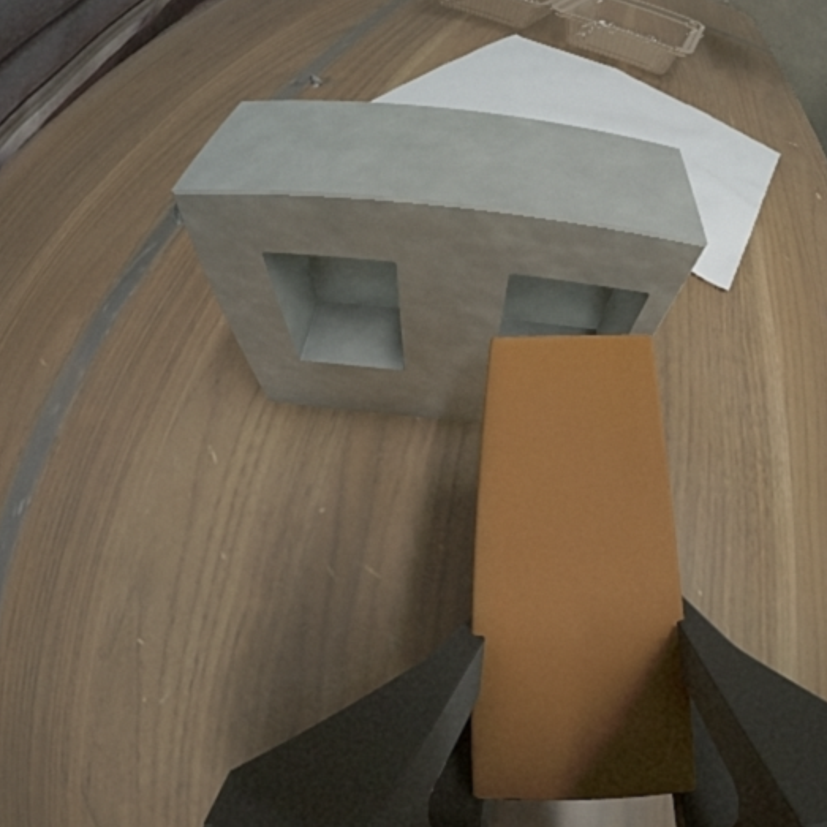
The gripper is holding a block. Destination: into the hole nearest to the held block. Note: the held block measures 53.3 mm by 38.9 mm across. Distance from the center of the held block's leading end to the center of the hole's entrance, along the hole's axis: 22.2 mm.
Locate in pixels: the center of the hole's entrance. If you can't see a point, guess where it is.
[561, 340]
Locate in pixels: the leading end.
[572, 393]
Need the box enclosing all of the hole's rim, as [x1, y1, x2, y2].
[490, 273, 650, 389]
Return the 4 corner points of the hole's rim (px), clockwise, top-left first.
[509, 273], [650, 293], [599, 389], [490, 378]
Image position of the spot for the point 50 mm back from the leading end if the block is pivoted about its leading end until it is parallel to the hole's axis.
[578, 572]
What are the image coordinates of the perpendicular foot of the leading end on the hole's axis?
[562, 402]
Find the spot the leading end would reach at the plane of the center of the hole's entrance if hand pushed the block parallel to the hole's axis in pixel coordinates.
[571, 329]
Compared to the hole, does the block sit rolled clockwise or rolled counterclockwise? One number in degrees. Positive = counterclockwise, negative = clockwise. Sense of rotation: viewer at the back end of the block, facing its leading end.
14
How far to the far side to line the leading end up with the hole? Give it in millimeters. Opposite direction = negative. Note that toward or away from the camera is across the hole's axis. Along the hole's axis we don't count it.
5
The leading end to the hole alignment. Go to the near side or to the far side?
Far side
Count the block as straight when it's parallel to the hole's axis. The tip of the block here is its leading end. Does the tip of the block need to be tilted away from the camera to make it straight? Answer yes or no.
no
